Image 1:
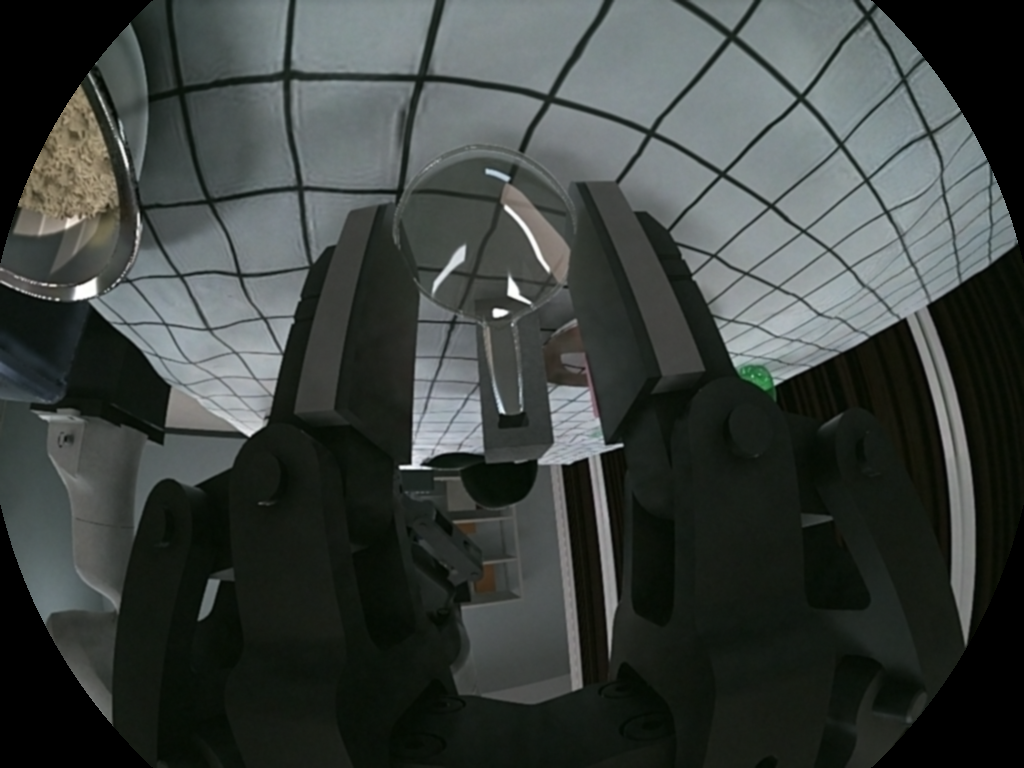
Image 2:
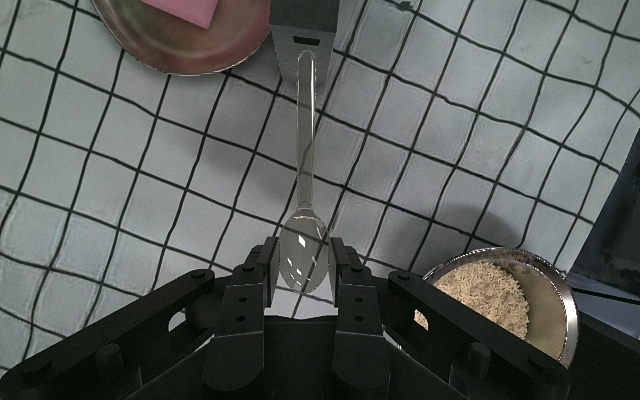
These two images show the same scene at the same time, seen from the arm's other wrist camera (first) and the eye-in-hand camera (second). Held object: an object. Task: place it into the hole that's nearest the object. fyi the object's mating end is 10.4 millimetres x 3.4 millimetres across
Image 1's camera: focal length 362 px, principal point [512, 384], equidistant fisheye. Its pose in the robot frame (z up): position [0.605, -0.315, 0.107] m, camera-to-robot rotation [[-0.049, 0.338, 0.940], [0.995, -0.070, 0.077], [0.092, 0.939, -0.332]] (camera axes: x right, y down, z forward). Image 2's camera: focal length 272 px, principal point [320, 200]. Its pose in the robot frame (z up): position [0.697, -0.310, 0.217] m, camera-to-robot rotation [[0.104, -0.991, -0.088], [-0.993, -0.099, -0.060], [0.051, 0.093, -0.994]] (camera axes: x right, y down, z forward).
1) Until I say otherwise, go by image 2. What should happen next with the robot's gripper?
Swing the object's tail end 5 deg to the left, pivoting on its leading end. Shift the object 3.0 mm toward the viewer. Then push it straight in.

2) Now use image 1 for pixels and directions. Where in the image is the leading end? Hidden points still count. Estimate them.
[511, 412]

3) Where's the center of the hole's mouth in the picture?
[513, 420]

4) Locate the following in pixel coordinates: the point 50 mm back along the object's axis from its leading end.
[506, 369]

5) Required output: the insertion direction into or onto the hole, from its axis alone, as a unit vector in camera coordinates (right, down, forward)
[-0.05, 0.34, 0.94]

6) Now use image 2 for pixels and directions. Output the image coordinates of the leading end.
[306, 50]

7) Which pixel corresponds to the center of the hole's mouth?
[306, 41]

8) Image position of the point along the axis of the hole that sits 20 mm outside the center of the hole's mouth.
[302, 80]

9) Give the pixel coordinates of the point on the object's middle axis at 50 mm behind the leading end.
[305, 145]

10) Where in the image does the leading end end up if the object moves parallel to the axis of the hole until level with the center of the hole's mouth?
[307, 44]

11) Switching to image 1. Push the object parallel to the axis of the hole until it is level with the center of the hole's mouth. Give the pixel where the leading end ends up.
[511, 413]

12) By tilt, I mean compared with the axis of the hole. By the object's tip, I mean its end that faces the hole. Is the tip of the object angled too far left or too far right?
Too far right

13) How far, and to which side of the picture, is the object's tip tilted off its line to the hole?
5° to the right
